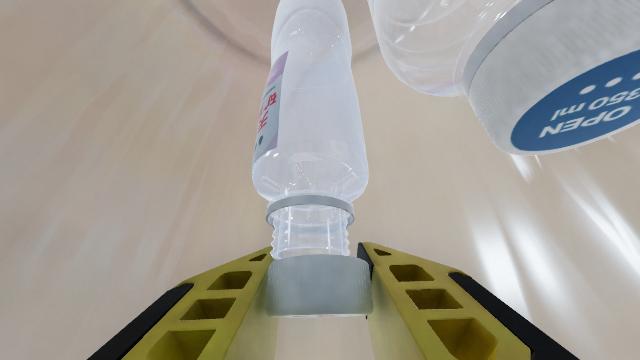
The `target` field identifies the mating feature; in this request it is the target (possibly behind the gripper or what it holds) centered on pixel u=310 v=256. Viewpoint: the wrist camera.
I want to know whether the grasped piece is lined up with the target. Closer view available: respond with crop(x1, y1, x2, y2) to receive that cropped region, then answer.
crop(250, 200, 410, 360)
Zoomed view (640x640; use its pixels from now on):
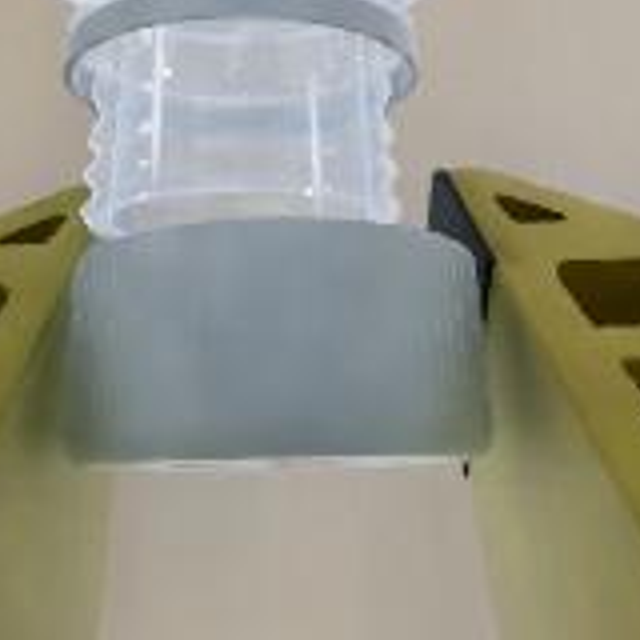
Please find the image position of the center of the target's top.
(241, 227)
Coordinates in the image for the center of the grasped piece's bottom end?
(275, 269)
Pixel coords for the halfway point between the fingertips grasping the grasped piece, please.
(274, 208)
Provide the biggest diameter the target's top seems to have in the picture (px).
321
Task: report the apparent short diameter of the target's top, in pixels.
65
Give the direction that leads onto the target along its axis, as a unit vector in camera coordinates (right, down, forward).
[-0.02, -0.86, 0.51]
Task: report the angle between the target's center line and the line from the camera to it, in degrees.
79
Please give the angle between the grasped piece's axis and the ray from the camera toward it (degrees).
78
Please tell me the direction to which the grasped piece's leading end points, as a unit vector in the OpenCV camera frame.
[-0.02, -0.83, 0.56]
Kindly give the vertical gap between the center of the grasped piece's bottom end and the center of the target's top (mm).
3.5
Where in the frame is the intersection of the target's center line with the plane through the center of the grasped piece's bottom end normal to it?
(241, 268)
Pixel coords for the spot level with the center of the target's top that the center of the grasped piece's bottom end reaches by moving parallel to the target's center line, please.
(275, 228)
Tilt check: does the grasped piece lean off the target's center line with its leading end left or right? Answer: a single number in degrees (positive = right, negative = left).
0
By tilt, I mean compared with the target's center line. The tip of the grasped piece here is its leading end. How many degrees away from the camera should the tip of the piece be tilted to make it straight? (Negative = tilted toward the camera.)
-3°
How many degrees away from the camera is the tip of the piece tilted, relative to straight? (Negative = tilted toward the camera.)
3°
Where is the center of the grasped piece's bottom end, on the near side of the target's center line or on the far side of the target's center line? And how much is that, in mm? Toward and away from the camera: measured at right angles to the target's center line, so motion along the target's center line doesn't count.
0.6 mm to the far side
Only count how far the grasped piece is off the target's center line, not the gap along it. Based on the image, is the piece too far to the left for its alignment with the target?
No
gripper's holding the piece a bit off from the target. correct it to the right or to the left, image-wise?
to the left
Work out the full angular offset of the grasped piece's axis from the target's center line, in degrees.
3
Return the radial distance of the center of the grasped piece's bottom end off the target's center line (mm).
3.1
